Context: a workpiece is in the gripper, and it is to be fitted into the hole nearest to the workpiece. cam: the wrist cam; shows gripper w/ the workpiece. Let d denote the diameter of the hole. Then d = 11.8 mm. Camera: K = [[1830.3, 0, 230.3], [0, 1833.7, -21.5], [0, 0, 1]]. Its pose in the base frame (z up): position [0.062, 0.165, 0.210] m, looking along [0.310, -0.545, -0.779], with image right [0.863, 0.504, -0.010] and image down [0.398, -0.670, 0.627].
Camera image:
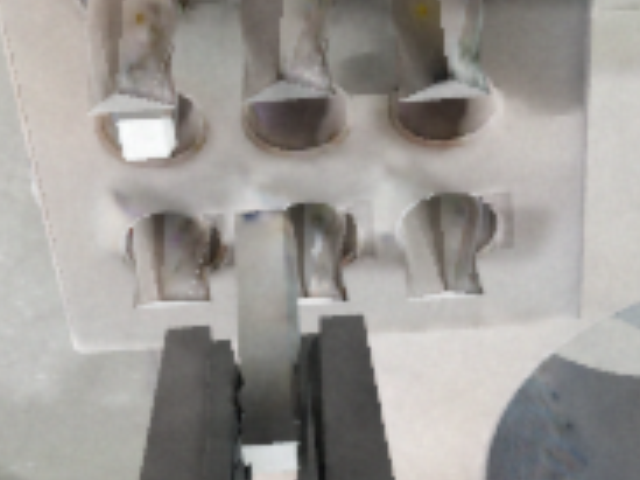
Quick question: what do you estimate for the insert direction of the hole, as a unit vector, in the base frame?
[0.00, 0.00, -1.00]

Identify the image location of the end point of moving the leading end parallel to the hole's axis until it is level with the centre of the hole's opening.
[264, 105]

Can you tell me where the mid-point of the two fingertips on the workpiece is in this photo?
[271, 389]

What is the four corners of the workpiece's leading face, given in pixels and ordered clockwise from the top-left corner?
[234, 212], [291, 207], [295, 239], [240, 243]

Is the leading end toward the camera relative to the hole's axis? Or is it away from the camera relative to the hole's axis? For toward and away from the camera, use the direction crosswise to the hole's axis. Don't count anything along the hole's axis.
toward

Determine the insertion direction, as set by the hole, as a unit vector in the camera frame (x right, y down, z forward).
[0.01, -0.63, 0.78]

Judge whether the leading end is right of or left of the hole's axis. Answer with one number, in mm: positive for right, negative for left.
-4

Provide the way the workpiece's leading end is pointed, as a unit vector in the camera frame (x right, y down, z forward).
[-0.02, -0.75, 0.66]

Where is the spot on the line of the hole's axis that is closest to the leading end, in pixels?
[301, 238]

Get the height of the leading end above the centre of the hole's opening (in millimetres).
19 mm

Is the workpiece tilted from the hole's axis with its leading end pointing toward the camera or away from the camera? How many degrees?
toward, 10.0 degrees

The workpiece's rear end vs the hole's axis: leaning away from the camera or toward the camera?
away

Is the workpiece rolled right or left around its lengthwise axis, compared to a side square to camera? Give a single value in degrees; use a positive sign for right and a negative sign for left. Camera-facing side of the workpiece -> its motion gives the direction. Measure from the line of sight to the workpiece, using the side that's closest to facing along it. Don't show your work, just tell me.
-4.3

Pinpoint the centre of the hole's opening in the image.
[297, 118]

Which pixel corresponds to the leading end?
[265, 226]

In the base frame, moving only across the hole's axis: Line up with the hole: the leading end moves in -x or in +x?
+x

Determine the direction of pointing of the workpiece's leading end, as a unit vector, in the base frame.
[-0.11, 0.13, -0.98]
